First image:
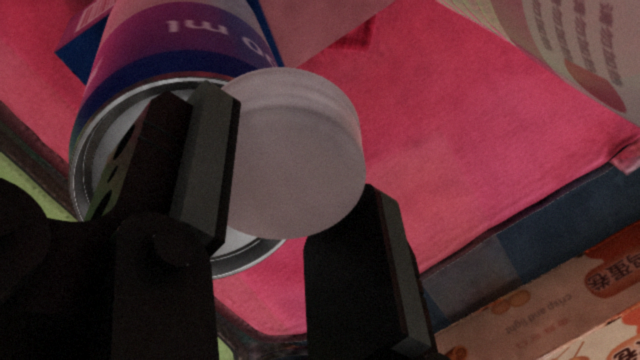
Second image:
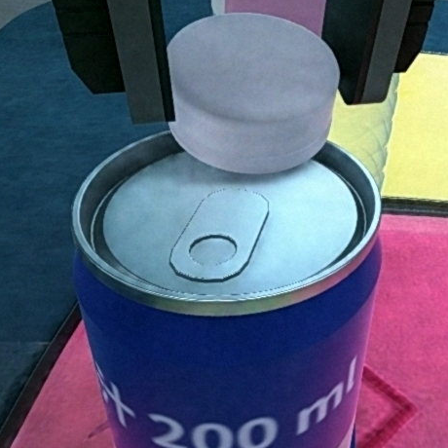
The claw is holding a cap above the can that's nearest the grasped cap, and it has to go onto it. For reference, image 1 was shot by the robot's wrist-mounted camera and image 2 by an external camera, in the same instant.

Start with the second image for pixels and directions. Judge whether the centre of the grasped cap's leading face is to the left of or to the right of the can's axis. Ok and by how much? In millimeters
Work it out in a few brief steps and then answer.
Leading end at (252, 116), can at (237, 202)
Gap along the axis ≈ 5.7 mm
Pushed straight on, it lands at (252, 139)
Its miss has a component of 15.0 px to the right
Scale that way ≈ 5.28 px/mm
Offset = 15.0 / 5.28 = 2.8 mm
Answer: Right, 2.8 mm

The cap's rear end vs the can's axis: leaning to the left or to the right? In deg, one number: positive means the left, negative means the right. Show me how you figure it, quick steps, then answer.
Leading end at (252, 116)
10 mm back along its center line: (254, 77)
If it were straight, that would be at (252, 70)
The difference has a component of 2.2 px to the right
At about 5.25 px/mm, that's 2.2 / 5.25 = 0.4 mm
Its rear end leans asin(0.4 / 10) = 2° that way, so its leading end points to the left
Answer: -2

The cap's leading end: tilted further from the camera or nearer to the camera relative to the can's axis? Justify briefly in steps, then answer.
If it were straight, the cap would be seen about 62° from end-on
It's seen about 48° from end-on
Its rear end leans 62 - 48 = 14° nearer to the camera, so its leading end points further from the camera
Answer: Further

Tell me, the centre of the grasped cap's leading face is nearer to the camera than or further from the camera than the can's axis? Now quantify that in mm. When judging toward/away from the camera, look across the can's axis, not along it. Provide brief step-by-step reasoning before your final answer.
The second image: leading end at (252, 116), can at (237, 202)
The first image: leading end at (281, 135), can at (195, 183)
Let g be the gap along the axis, d the offset away from the second image's camera, and s the offset to the right in the second image
s ≈ 2.9 mm
In the second image it looks 17.7 mm out along the axis: 0.8 g + 0.6 d - 0.01 s = 17.7
In the first image it looks -8.5 mm out along the axis: 0.5 g - 0.6 d + 0.63 s = -8.5
Solving: g = 5.7 mm, d = 22.0 mm
Answer: Further, 22.0 mm
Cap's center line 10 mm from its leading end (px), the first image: (281, 167)
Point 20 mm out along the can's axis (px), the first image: (199, 235)
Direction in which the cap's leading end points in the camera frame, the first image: [-0.05, -0.66, 0.75]
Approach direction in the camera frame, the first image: [-0.21, -0.50, 0.84]
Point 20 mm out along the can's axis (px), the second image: (235, 99)
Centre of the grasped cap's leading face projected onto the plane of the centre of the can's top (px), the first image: (276, 123)

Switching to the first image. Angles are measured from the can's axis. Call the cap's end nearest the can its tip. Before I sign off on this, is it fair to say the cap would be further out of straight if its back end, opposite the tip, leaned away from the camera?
Yes

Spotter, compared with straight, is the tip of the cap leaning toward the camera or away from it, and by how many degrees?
Toward the camera, 10°
